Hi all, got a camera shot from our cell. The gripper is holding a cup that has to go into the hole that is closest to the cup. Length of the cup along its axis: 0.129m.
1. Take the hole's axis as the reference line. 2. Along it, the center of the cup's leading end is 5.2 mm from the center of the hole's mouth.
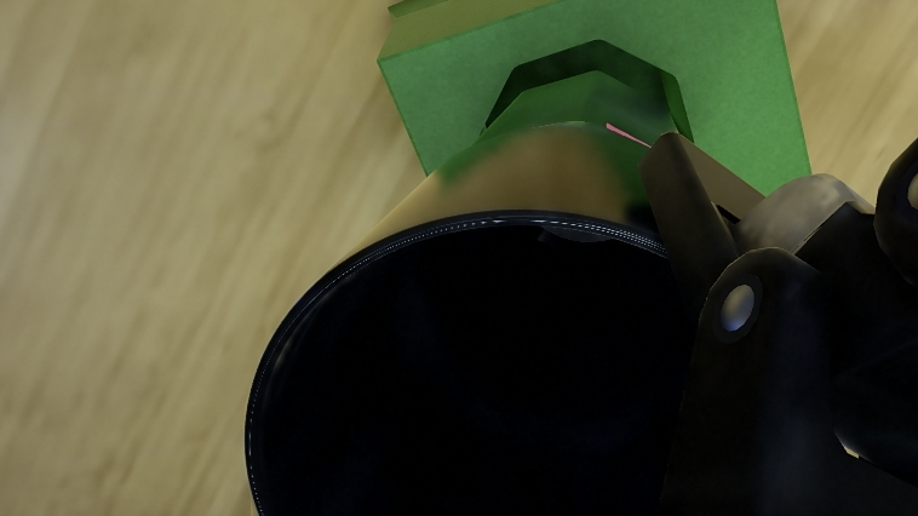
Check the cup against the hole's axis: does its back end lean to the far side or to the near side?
near side
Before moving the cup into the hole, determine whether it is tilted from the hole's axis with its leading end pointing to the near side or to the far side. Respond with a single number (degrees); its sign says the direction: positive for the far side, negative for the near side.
7
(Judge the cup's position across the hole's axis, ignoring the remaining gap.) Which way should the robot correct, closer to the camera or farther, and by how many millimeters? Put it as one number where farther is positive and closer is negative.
-3.1 mm
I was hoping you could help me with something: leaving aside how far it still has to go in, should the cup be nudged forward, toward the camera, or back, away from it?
forward
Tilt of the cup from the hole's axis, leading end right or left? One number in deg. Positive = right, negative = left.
8
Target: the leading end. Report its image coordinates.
(587, 166)
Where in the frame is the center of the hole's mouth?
(588, 148)
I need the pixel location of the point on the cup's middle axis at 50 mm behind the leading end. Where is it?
(575, 239)
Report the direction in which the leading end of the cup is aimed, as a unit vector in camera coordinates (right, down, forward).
[0.05, -0.32, 0.94]
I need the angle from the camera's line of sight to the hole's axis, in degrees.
22°
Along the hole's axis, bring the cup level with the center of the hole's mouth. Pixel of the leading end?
(585, 159)
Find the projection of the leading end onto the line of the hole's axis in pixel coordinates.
(590, 155)
